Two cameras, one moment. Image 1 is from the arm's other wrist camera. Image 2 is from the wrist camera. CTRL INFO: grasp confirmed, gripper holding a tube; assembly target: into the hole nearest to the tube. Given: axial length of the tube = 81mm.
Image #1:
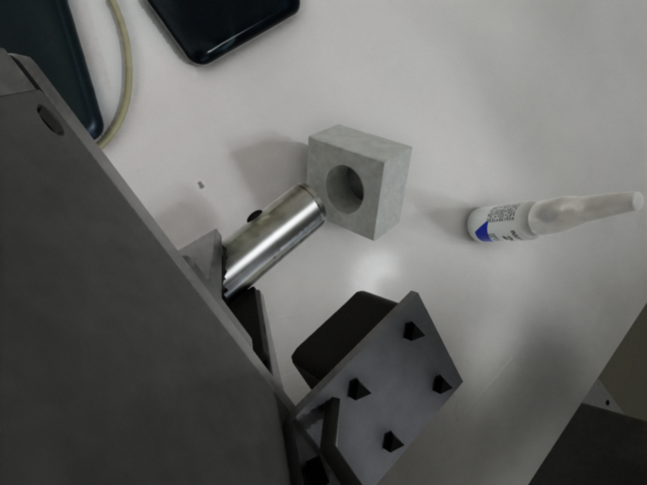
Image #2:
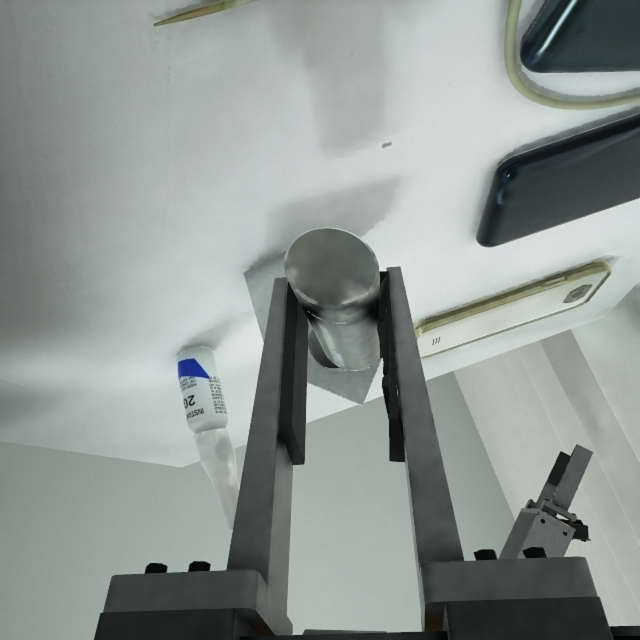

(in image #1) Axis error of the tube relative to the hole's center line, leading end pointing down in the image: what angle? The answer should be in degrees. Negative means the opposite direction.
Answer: -7

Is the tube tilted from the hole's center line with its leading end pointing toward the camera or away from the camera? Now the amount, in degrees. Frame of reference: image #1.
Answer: 21° toward
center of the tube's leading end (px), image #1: [311, 204]
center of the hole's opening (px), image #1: [344, 189]
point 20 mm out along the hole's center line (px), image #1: [318, 204]
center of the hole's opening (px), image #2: [337, 344]
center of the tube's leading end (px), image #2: [351, 345]
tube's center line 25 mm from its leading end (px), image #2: [348, 326]
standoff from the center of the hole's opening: 23.7 mm
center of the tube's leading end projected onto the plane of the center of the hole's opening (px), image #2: [340, 343]
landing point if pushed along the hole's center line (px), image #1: [342, 186]

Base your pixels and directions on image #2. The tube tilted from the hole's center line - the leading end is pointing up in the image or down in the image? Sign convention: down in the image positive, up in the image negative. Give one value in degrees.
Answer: +17
